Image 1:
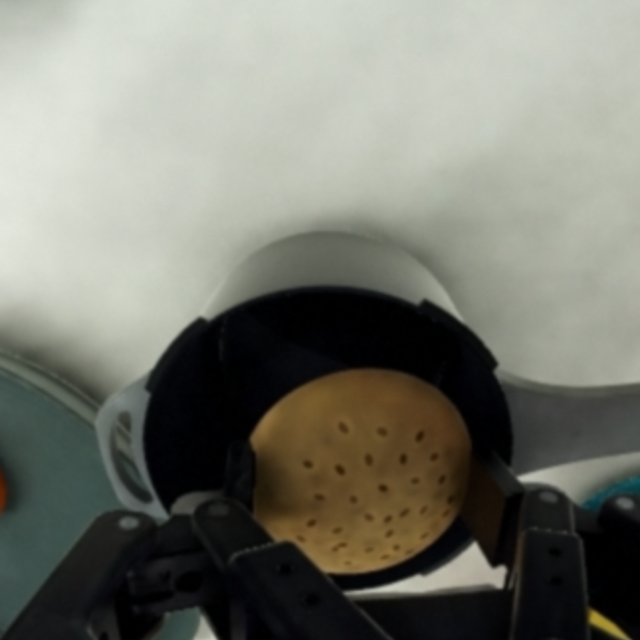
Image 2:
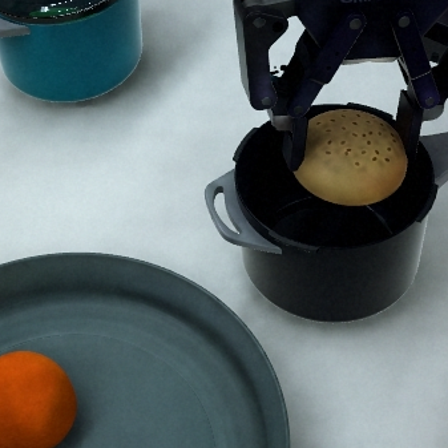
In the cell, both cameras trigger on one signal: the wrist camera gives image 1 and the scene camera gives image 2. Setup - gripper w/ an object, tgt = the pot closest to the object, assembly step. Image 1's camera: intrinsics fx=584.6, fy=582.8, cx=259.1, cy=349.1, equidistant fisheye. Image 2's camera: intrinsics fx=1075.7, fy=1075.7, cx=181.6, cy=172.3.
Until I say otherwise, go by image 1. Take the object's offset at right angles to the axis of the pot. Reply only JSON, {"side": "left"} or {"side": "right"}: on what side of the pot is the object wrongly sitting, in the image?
{"side": "right"}
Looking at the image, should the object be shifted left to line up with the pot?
Yes
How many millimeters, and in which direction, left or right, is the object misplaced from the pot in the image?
8.9 mm, right
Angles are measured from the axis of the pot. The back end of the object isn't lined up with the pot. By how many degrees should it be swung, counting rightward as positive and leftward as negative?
-6°
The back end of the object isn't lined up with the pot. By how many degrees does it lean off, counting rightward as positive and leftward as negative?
+6°
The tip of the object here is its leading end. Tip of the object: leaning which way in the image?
Left
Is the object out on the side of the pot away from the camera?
No
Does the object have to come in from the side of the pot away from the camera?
No
